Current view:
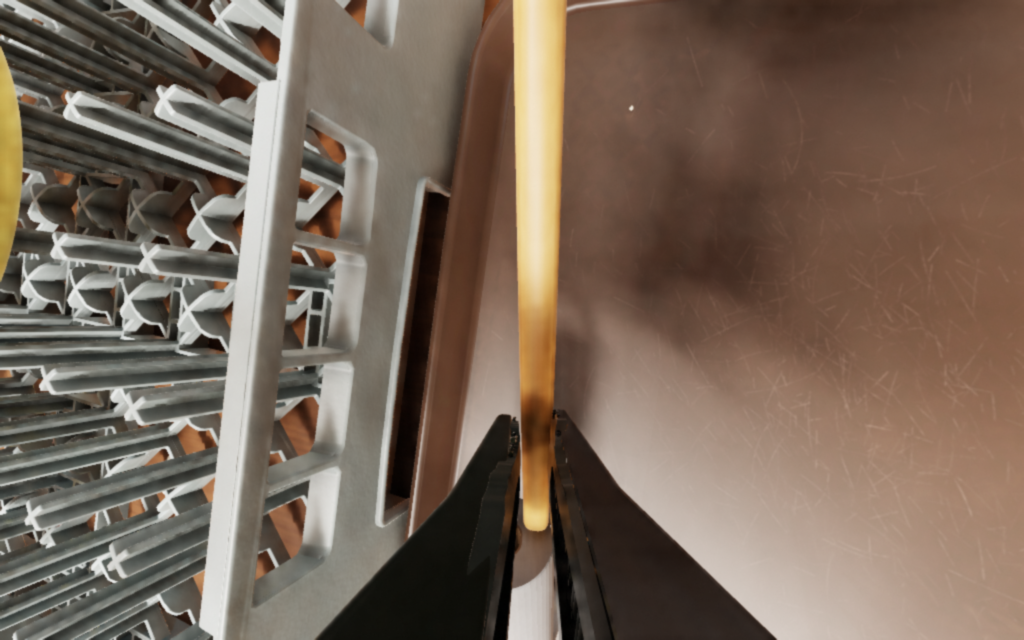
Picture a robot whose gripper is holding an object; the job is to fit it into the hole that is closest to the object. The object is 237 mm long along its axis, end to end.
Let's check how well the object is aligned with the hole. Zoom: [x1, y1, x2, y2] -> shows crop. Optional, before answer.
[430, 430, 600, 600]
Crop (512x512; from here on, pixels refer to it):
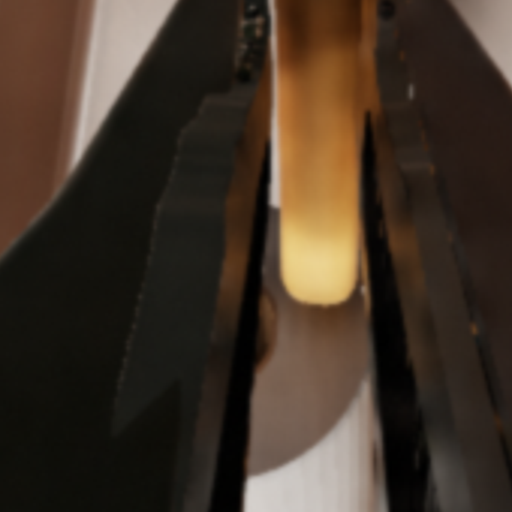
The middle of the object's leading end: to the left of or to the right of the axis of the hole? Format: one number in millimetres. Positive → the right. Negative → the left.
9.4
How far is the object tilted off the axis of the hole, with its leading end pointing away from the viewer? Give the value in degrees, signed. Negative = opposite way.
1
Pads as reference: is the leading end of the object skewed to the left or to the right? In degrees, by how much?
1° right
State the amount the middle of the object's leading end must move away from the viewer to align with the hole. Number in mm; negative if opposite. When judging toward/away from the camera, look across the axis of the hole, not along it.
-4.4
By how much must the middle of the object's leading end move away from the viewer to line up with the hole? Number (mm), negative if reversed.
-4.4
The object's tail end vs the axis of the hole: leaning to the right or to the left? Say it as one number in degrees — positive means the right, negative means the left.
1
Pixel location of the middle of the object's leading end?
[319, 275]
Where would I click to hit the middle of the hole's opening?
[220, 326]
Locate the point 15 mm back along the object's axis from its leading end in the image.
[320, 168]
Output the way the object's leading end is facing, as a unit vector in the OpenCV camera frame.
[0.02, 0.86, 0.51]
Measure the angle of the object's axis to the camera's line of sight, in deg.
34
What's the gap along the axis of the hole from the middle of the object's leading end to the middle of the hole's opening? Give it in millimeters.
0.1 mm
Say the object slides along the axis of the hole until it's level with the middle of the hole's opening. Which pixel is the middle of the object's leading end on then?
[319, 275]
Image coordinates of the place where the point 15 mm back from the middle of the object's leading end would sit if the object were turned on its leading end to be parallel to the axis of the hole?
[316, 165]
